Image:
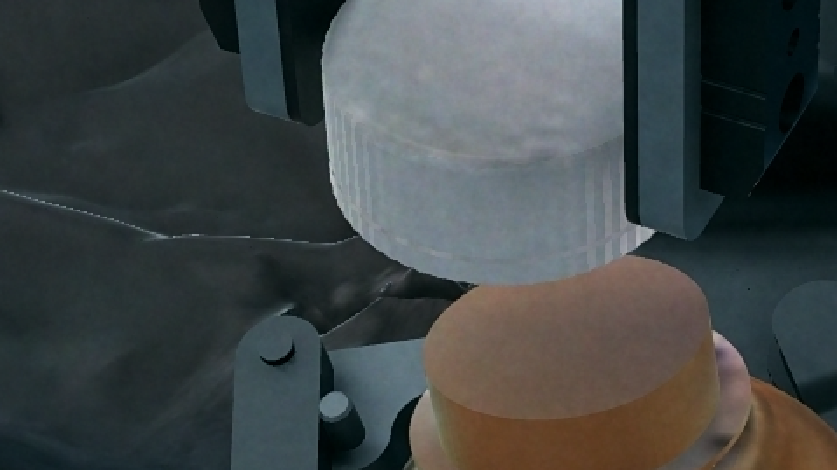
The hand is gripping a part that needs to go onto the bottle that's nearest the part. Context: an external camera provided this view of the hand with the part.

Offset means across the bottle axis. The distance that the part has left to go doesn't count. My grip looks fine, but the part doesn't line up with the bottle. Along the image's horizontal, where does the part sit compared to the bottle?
To the left of it.
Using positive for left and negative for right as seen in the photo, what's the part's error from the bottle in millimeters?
+2 mm
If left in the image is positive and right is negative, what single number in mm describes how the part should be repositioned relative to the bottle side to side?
-2 mm
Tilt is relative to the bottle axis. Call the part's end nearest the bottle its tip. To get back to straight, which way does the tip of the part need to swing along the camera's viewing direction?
Toward the camera
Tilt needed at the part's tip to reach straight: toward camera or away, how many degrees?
Toward, 11°
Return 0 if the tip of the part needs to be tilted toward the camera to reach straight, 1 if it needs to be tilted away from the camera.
0
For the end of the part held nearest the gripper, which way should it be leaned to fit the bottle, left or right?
left
